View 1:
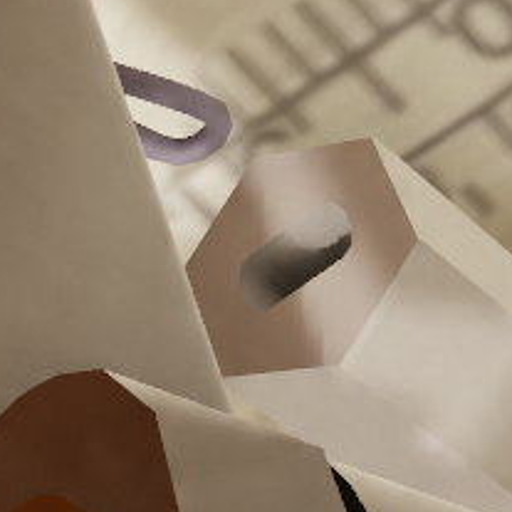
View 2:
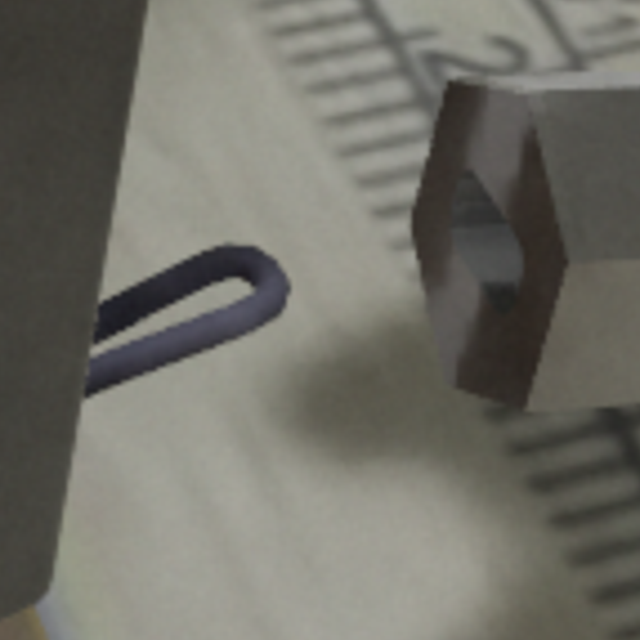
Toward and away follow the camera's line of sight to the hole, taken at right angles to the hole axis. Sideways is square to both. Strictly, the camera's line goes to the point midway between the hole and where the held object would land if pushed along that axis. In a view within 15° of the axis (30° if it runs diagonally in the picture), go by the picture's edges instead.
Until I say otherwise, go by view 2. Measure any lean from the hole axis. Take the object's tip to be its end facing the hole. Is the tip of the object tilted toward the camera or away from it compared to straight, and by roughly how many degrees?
Away from the camera, 11°
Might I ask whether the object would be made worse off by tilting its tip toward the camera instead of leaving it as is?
No
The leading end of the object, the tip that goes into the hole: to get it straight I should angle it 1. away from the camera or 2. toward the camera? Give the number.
2
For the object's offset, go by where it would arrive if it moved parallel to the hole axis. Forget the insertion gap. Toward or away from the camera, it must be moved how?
Toward the camera
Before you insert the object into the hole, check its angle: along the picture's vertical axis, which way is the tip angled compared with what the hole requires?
Up
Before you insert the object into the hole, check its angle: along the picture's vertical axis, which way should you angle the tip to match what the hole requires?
Down
